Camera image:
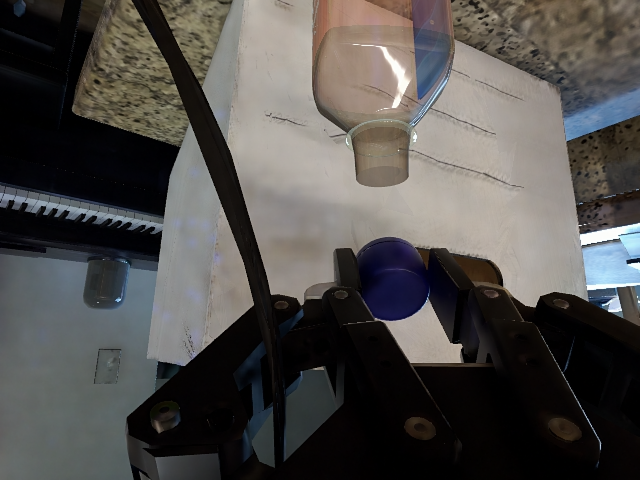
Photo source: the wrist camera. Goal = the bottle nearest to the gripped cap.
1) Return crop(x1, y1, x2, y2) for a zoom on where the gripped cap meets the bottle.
crop(270, 140, 510, 380)
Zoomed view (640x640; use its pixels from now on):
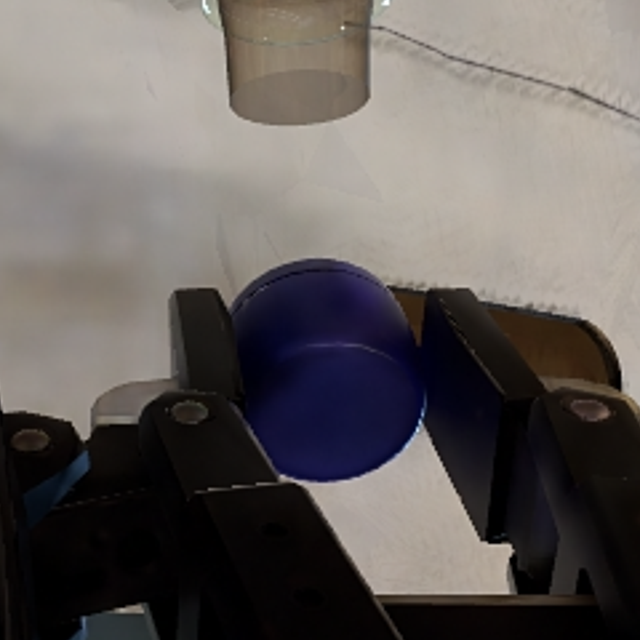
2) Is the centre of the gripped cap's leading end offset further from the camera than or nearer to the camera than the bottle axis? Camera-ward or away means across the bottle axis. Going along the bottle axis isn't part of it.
Further
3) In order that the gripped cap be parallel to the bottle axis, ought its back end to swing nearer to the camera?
No
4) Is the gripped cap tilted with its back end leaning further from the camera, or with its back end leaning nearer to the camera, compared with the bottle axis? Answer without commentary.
Nearer
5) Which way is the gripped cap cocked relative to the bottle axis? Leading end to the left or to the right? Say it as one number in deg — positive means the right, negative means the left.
-7
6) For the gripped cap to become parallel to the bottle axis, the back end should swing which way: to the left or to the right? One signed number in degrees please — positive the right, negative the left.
-7
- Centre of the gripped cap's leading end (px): [310, 332]
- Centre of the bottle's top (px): [298, 100]
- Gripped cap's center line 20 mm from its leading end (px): [329, 408]
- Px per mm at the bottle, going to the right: 6.1
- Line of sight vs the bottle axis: 66 degrees
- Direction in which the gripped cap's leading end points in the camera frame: [0.00, -0.52, 0.86]
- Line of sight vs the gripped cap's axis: 36 degrees
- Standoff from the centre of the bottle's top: 37.0 mm
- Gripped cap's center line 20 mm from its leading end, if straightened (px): [315, 454]
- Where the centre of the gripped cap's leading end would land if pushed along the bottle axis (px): [302, 125]
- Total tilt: 43 degrees
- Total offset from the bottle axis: 10.9 mm
